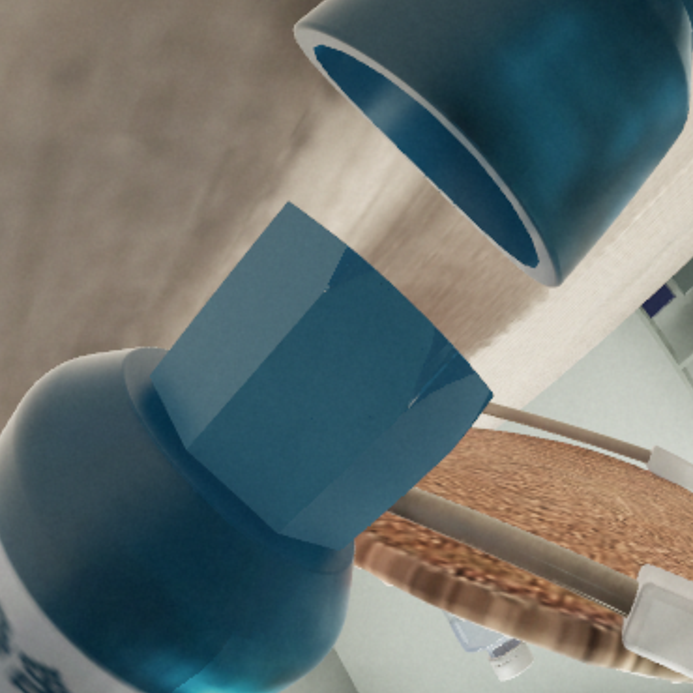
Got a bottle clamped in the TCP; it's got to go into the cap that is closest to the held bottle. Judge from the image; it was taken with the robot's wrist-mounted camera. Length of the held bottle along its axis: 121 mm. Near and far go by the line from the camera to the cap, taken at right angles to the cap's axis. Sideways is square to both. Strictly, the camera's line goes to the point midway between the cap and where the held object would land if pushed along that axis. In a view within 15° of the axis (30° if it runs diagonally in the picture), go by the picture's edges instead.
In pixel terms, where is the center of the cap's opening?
(429, 153)

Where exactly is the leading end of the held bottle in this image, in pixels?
(395, 293)

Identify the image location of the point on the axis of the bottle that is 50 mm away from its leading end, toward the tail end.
(87, 616)

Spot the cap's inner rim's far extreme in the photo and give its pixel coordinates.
(421, 171)

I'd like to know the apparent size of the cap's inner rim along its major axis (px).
311 px

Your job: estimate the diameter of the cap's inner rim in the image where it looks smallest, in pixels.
49 px

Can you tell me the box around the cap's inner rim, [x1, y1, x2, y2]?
[314, 46, 537, 268]

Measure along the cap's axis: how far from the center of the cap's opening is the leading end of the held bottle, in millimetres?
11.5 mm

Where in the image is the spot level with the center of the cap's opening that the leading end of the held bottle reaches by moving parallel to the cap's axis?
(487, 207)

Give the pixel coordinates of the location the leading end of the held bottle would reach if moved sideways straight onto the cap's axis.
(343, 237)

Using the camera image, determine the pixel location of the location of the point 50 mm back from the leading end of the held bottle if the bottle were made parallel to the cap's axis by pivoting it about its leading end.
(81, 575)

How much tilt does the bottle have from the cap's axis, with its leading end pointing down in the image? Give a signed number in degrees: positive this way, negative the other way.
-5

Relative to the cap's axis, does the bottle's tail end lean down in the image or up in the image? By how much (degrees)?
down, 5°

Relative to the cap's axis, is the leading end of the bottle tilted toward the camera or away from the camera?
away

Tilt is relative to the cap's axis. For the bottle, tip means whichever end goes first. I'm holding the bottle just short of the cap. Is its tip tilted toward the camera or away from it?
Away from the camera.

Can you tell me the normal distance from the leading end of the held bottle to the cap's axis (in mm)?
6.9 mm
